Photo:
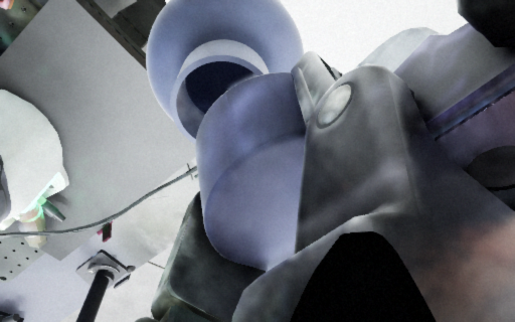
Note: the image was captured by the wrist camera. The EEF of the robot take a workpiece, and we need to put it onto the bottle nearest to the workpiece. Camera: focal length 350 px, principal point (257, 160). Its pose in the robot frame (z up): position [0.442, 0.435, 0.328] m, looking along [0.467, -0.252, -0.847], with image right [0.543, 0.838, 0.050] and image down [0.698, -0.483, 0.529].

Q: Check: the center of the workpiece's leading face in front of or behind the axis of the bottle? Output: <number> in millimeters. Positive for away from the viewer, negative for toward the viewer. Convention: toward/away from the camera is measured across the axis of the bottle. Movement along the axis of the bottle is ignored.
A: -1.3
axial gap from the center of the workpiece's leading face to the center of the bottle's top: 29.2 mm
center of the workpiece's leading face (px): (272, 143)
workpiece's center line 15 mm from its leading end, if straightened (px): (277, 173)
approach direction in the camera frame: [-0.05, -0.53, 0.85]
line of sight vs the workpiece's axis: 38°
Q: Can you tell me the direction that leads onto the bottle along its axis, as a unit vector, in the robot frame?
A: [0.00, 0.00, -1.00]
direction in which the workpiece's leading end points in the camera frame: [-0.21, -0.60, 0.77]
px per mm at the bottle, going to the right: 2.9
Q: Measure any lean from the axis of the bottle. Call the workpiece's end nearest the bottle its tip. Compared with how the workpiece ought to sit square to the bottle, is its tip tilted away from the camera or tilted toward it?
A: Toward it
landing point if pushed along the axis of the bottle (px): (265, 102)
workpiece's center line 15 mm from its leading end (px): (287, 177)
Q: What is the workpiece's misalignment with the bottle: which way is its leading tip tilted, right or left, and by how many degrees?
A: Left, 9 degrees
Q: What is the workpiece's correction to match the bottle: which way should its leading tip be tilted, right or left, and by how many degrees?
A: Right, 9 degrees
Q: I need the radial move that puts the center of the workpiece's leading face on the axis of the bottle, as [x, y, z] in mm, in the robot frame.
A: [-6.5, -13.1, 0.0]
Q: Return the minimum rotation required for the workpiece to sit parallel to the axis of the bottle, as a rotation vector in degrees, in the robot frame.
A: [5, -10, 0]
